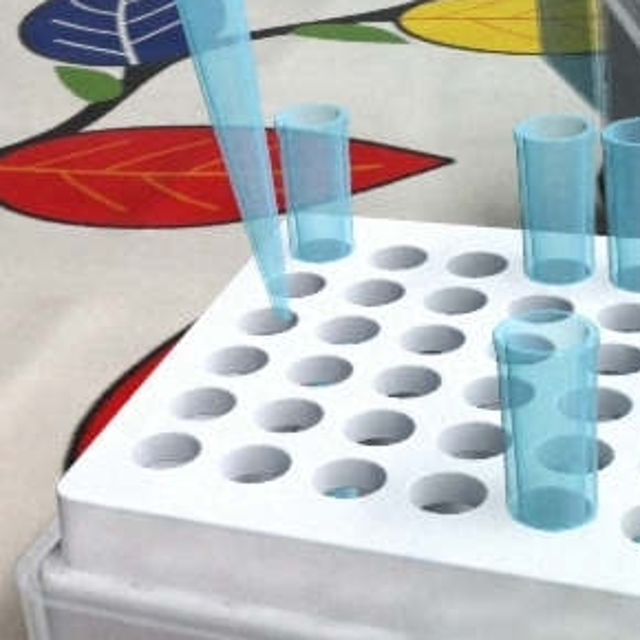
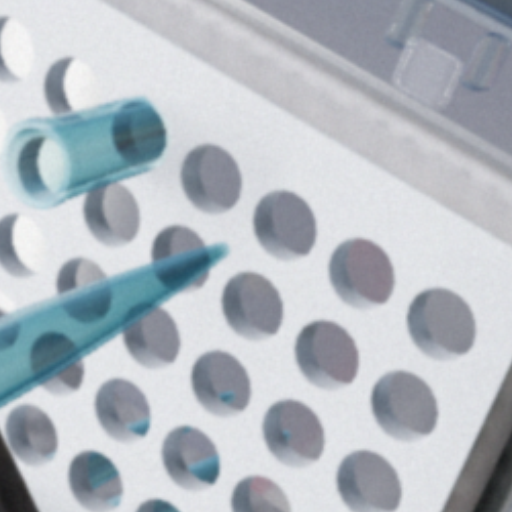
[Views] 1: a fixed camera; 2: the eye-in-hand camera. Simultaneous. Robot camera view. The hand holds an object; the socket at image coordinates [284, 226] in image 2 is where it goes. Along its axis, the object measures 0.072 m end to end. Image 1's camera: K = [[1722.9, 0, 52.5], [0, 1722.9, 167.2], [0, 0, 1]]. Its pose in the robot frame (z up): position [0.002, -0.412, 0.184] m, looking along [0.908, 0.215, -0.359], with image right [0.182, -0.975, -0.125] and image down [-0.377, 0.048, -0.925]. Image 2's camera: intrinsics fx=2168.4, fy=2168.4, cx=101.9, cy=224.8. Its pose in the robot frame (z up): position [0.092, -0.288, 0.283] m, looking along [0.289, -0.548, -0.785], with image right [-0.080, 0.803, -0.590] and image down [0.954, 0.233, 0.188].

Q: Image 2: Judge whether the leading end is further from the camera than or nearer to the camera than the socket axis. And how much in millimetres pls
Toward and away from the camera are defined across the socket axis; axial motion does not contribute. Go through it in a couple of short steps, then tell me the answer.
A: Image 2: leading end at [223, 249], socket at [284, 226]
Image 1: leading end at [283, 317], socket at [347, 476]
Let g be the gap along the axis, d the offset away from image 2's camera, and s the offset downward in image 2
s ≈ 0.1 mm
In image 2 it looks 6.5 mm out along the axis: 0.56 g + 0.83 d = 6.5
In image 1 it looks 15.9 mm out along the axis: 0.85 g + 0.24 d + 0.47 s = 15.9
Solving: g = 20.3 mm, d = -5.9 mm
Answer: Nearer, 5.9 mm
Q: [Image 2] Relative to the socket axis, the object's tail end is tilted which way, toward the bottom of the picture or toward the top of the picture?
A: Down
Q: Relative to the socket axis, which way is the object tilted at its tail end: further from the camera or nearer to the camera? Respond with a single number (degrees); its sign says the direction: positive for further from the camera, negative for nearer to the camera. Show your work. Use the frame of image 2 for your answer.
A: If it were straight, the object would be seen about 35° from end-on
It's seen about 29° from end-on
Its tail end leans 35 - 29 = 6° nearer to the camera, so its leading end points further from the camera
Answer: -6
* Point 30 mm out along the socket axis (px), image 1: [328, 214]
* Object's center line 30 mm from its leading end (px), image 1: [217, 35]
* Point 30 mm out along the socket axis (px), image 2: [124, 284]
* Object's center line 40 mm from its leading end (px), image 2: [17, 352]
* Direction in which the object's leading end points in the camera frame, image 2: [0.48, -0.21, 0.85]
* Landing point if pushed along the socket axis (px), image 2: [326, 212]
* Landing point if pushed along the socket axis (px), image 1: [298, 492]
